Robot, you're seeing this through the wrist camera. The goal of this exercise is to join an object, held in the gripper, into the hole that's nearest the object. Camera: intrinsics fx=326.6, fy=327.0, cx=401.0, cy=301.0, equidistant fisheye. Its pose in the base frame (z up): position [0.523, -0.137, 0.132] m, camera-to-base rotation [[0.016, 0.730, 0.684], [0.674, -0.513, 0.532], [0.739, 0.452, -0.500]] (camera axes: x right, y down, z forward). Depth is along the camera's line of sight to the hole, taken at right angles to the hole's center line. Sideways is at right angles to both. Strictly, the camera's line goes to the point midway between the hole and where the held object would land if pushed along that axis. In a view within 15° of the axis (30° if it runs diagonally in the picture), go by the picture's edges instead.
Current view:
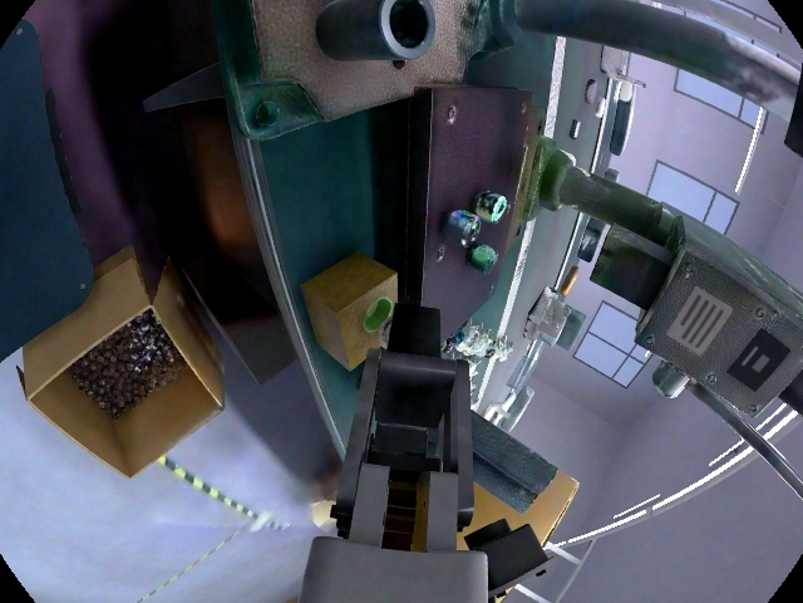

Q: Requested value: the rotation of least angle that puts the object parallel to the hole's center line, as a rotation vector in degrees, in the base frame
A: [4, -2, 0]

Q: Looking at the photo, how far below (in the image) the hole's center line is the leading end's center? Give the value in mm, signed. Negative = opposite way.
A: 3.6

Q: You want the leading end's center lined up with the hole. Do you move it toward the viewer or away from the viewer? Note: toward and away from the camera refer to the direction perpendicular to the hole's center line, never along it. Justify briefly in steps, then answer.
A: Leading end at [384, 326], hole at [378, 314]
Gap along the axis ≈ 10.2 mm
Pushed straight in, it lands at [371, 317]
Its miss has a component of 3.8 px toward the viewer
Scale that way ≈ 0.95 px/mm
Offset = 3.8 / 0.95 = 4.0 mm
=> away

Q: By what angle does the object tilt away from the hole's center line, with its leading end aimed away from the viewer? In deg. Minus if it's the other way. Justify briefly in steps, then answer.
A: Leading end at [384, 326]
10 mm back along its center line: [399, 336]
If it were straight, that would be at [398, 336]
The difference has a component of 0.6 px away from the viewer
At about 0.86 px/mm, that's 0.6 / 0.86 = 0.7 mm
Its rear end leans asin(0.7 / 10) = 4° that way, so its leading end points toward the viewer
=> -4
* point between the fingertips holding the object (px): [413, 334]
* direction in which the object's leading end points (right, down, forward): [-0.78, -0.45, 0.44]
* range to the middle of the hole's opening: 18.6 cm
